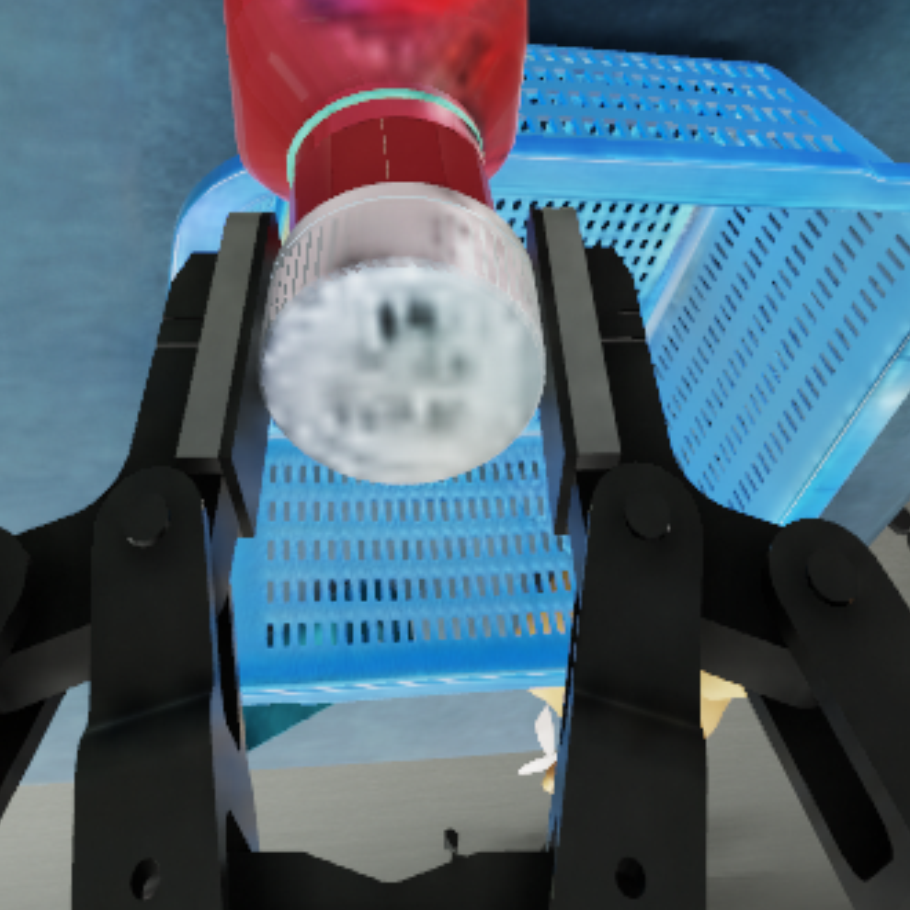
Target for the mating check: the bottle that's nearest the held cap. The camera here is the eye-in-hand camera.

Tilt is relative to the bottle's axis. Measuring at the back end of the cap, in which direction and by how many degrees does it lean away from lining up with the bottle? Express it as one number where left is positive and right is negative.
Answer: +5.0°

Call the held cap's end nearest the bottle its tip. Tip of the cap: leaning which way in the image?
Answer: Right

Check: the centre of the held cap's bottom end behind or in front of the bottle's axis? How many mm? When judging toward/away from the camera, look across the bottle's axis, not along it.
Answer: In front, 2.2 mm

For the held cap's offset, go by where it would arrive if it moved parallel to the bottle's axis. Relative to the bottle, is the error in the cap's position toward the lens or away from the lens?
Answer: Toward the lens

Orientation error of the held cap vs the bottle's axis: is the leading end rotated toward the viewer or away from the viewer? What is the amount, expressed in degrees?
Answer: Away, 13.8 degrees

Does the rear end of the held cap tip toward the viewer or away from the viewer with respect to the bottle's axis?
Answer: Toward

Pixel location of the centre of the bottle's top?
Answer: x=395, y=252

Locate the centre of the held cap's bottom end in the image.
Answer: x=402, y=294

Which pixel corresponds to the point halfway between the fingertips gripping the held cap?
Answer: x=403, y=275

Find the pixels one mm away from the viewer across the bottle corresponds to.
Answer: 4.1

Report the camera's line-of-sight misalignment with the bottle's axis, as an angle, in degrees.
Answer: 51.8 degrees

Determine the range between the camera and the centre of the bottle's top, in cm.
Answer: 16.0 cm

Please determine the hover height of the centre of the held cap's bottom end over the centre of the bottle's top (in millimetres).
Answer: 9.5 mm

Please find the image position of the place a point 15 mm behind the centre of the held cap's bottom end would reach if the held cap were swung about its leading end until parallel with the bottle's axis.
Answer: x=413, y=388
